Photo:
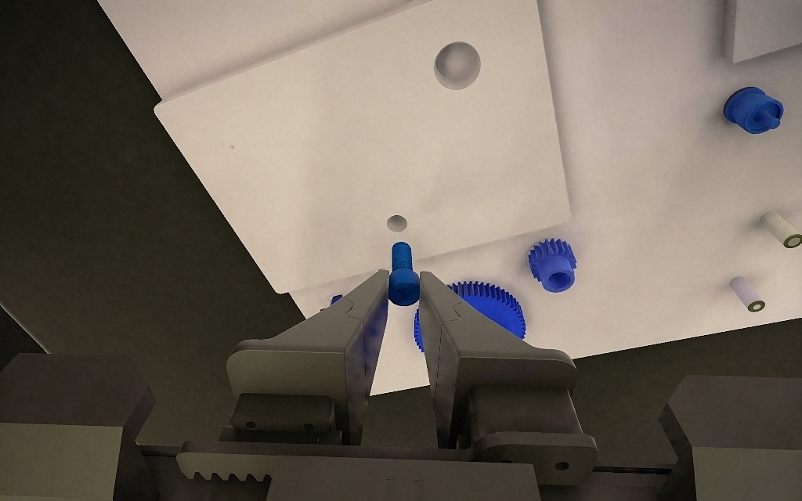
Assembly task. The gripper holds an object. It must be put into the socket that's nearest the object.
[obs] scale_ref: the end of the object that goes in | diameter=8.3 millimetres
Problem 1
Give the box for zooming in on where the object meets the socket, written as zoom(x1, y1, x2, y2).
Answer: zoom(350, 190, 480, 320)
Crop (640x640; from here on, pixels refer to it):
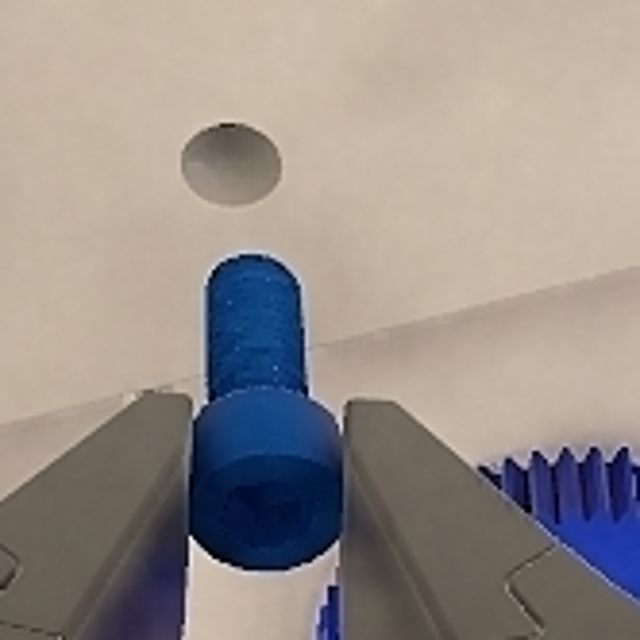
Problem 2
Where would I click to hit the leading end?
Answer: (253, 290)
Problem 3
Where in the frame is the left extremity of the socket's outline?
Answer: (181, 163)
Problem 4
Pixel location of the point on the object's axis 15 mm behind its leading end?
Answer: (259, 403)
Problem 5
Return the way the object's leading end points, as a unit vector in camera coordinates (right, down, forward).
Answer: [-0.03, -0.61, 0.79]
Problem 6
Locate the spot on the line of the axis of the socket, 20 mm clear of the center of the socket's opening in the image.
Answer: (220, 296)
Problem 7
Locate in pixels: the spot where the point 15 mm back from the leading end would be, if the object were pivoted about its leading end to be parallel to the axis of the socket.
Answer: (245, 402)
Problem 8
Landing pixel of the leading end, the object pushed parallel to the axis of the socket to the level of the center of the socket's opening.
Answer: (262, 153)
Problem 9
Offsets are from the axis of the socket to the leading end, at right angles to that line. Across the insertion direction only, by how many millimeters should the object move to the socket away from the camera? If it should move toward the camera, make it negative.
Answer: +1.8 mm
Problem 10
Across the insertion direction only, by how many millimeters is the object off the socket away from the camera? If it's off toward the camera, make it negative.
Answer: -1.8 mm
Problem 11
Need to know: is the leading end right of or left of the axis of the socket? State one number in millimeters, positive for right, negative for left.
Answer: 2.8
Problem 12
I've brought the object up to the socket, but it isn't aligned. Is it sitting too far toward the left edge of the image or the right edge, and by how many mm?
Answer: The right edge, 2.8 mm
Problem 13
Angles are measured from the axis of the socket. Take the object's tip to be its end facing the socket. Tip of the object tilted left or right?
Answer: Left
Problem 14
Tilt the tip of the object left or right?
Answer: Right
